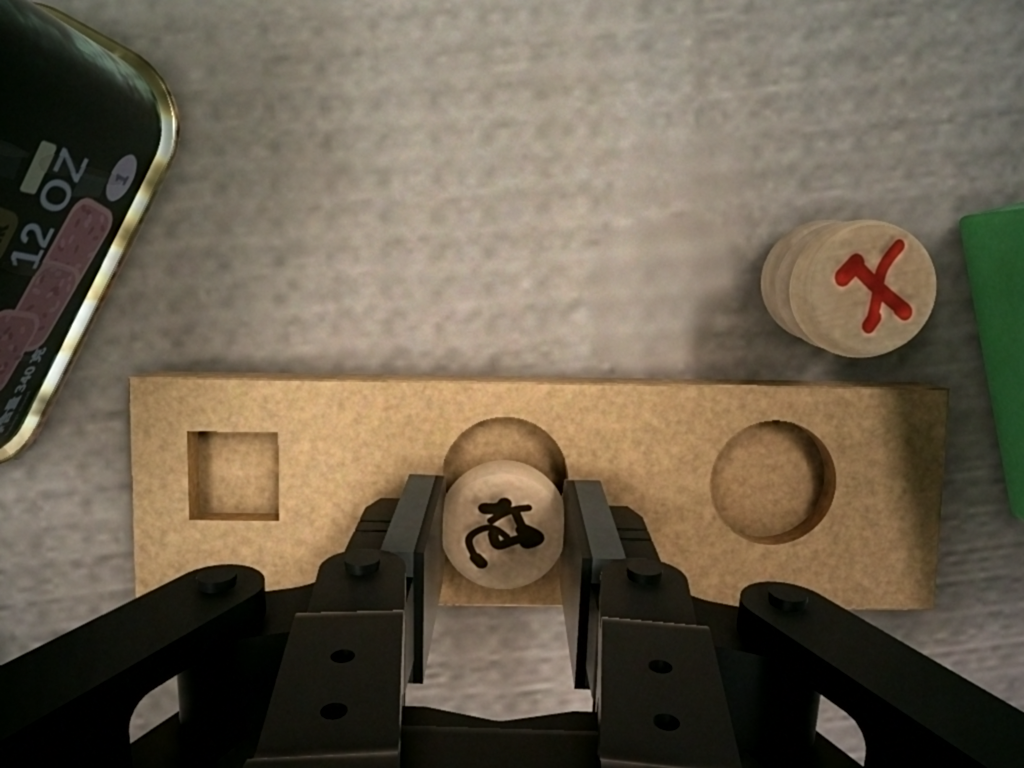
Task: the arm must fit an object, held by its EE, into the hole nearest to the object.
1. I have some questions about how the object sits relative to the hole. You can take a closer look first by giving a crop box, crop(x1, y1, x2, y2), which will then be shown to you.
crop(300, 310, 670, 680)
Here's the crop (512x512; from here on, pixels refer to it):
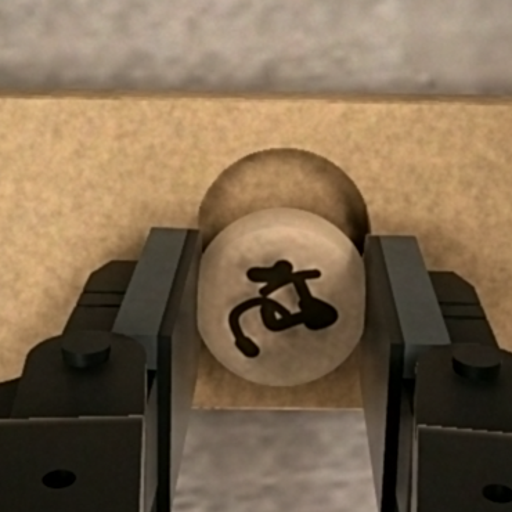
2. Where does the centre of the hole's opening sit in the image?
x=283, y=235
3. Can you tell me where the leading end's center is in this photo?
x=281, y=282
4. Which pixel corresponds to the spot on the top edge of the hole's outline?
x=283, y=147
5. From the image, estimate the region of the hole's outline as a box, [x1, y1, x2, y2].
[195, 147, 371, 321]
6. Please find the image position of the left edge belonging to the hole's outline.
x=195, y=235
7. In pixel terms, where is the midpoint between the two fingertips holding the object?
x=281, y=317
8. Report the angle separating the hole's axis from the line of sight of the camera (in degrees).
12°
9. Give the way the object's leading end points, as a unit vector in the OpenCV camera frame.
[0.00, -0.24, 0.97]
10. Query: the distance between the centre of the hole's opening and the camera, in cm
16.6 cm
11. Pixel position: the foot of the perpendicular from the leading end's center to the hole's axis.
x=283, y=237
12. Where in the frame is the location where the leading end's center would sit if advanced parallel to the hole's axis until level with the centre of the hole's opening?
x=281, y=279
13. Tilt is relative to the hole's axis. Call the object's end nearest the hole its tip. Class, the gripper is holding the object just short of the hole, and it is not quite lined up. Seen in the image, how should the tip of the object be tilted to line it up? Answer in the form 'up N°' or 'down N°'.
down 8°
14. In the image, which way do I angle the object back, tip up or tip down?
Tip down
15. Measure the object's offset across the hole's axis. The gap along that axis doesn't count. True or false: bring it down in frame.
False
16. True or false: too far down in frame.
True
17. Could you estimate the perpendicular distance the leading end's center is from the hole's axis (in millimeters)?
6.6 mm
